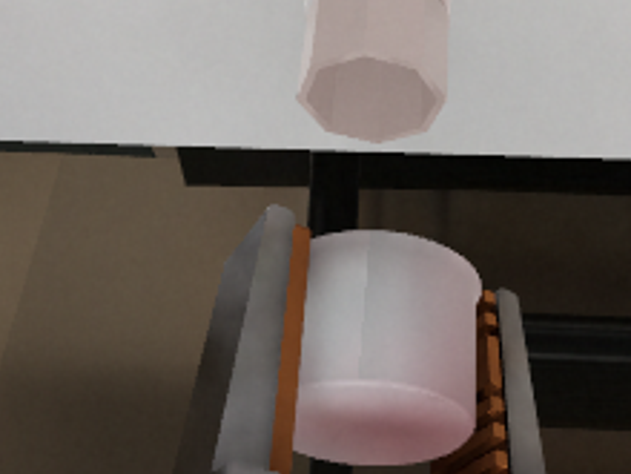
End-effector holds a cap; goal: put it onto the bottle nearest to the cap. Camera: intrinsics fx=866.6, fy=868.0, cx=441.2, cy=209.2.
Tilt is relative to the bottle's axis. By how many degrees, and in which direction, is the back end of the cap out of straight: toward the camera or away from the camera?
5°, toward the camera

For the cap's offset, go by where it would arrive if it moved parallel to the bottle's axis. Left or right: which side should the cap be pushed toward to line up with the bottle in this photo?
left

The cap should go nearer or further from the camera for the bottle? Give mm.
Nearer, 6.9 mm.

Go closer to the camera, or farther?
Closer.

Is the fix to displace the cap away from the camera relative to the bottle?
No
